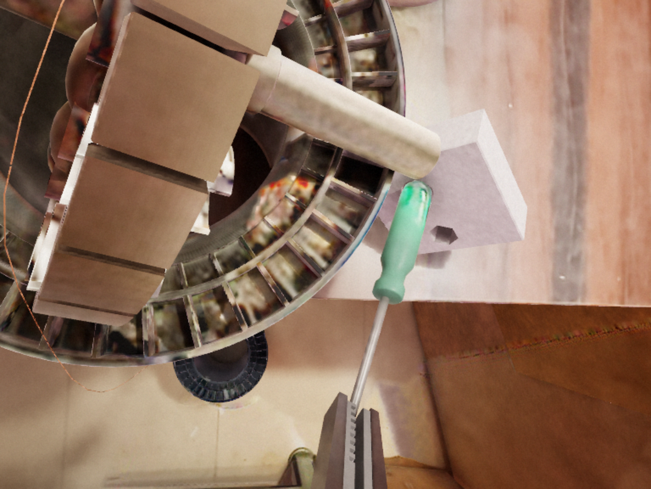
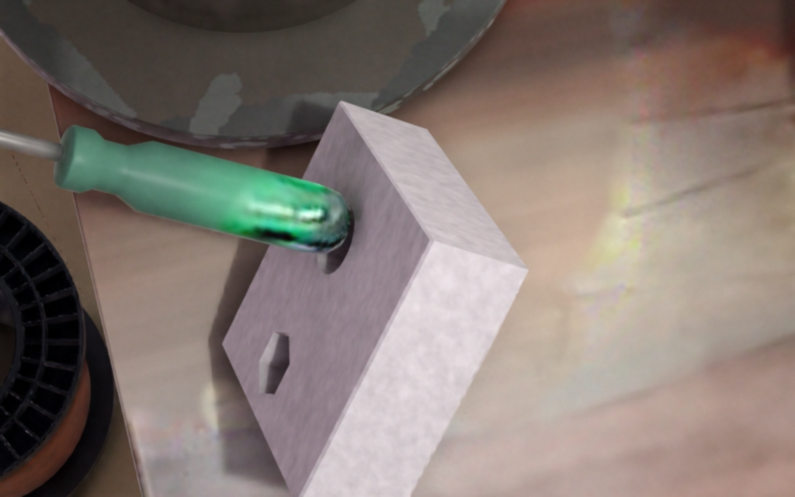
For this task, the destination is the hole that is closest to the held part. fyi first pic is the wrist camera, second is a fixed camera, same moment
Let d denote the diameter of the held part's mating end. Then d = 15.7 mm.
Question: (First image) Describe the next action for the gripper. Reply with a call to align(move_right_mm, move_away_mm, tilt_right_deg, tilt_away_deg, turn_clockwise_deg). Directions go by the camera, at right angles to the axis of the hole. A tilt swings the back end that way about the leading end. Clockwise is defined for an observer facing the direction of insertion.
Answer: align(-0.1, 6.1, 0, -5, 0)
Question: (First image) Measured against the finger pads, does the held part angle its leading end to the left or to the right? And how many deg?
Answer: left, 4°
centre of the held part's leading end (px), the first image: (419, 187)
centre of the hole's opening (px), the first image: (417, 192)
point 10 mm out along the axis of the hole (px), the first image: (413, 206)
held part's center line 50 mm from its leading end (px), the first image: (395, 268)
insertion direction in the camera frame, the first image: [0.32, -0.75, 0.58]
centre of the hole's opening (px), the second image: (335, 238)
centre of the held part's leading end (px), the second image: (341, 225)
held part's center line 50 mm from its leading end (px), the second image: (132, 173)
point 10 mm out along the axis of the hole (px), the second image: (297, 227)
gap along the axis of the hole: 2.1 mm
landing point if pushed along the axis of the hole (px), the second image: (349, 228)
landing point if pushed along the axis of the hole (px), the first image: (419, 184)
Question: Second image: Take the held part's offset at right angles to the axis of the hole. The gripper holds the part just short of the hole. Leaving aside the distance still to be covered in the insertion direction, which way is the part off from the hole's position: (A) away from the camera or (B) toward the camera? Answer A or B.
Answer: B
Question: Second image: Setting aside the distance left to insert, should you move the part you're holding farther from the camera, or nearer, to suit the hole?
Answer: Farther
